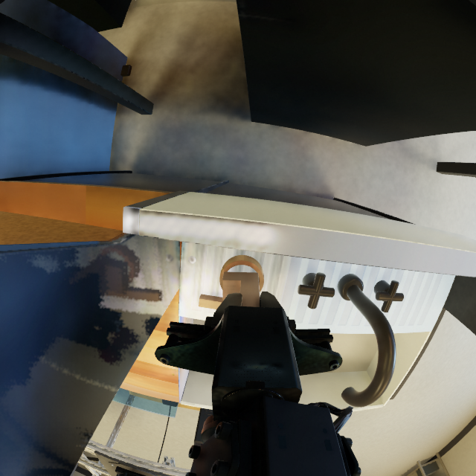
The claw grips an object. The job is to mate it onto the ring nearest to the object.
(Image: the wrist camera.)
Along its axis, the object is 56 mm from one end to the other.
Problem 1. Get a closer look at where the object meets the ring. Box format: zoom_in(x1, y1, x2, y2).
zoom_in(190, 210, 290, 310)
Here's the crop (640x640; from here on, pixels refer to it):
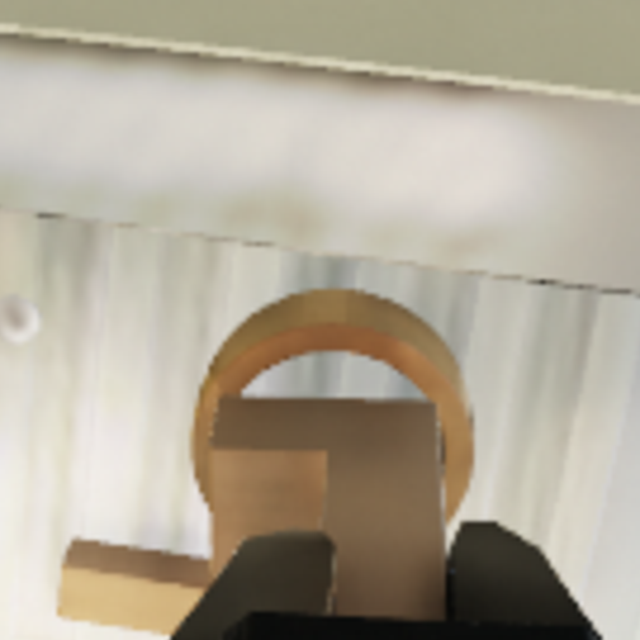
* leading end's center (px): [326, 484]
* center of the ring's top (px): [332, 456]
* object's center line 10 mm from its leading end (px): [323, 523]
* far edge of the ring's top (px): [325, 580]
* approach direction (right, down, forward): [0.04, -0.26, 0.96]
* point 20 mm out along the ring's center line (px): [328, 523]
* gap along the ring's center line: 2.2 mm
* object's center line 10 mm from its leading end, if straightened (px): [324, 518]
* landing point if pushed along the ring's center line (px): [326, 477]

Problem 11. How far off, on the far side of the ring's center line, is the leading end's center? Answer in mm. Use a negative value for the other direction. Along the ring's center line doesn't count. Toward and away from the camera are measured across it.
3.4

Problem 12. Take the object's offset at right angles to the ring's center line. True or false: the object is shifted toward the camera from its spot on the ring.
False

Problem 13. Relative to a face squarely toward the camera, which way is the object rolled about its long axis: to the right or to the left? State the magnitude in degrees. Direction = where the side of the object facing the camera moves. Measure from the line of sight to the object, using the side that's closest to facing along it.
left, 2 degrees

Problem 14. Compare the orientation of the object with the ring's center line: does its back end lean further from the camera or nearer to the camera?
further

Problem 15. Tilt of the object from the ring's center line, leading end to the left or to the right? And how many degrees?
0 degrees

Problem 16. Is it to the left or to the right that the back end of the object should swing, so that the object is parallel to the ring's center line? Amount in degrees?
0 degrees
